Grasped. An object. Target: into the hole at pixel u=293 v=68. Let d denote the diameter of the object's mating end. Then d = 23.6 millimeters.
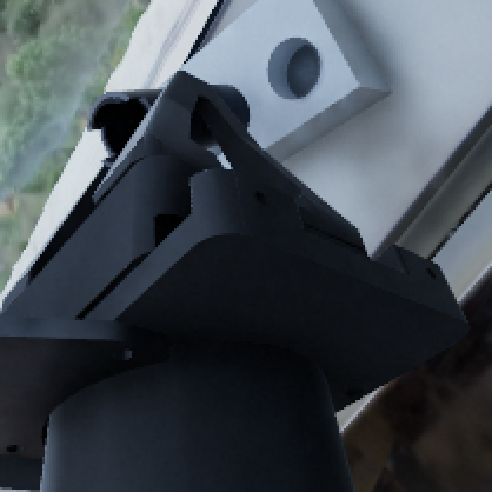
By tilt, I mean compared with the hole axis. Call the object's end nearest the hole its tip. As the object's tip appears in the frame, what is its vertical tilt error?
Tip tilted up
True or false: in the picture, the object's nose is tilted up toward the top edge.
True
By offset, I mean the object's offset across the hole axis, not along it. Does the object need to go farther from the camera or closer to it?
Closer to the camera, by 19.5 mm.
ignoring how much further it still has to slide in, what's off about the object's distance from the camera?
it's too far
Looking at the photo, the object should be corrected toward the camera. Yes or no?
Yes
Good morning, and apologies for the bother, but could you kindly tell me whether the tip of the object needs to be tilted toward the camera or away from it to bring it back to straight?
Toward
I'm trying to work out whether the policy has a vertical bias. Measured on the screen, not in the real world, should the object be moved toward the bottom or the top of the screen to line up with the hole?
Top
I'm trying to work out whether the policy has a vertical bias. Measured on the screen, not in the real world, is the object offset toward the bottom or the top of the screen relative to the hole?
Bottom
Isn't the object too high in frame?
No
